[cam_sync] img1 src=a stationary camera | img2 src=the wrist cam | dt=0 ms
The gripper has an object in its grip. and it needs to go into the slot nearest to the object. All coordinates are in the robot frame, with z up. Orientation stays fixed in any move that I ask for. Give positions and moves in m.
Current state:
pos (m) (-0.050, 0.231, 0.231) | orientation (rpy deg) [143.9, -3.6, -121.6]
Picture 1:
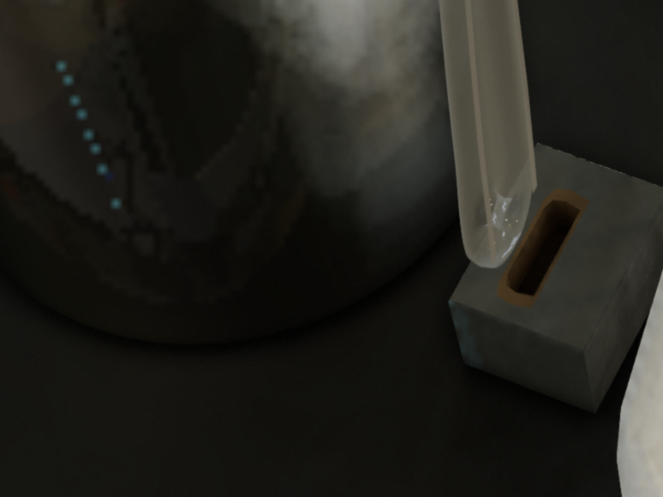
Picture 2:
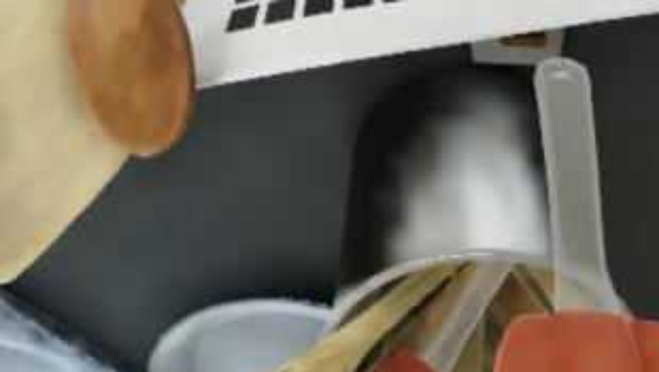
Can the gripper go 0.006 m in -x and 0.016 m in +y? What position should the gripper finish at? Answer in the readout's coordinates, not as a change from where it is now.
(-0.056, 0.247, 0.231)

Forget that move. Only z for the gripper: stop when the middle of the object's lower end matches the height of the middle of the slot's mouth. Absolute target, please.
(-0.050, 0.231, 0.209)
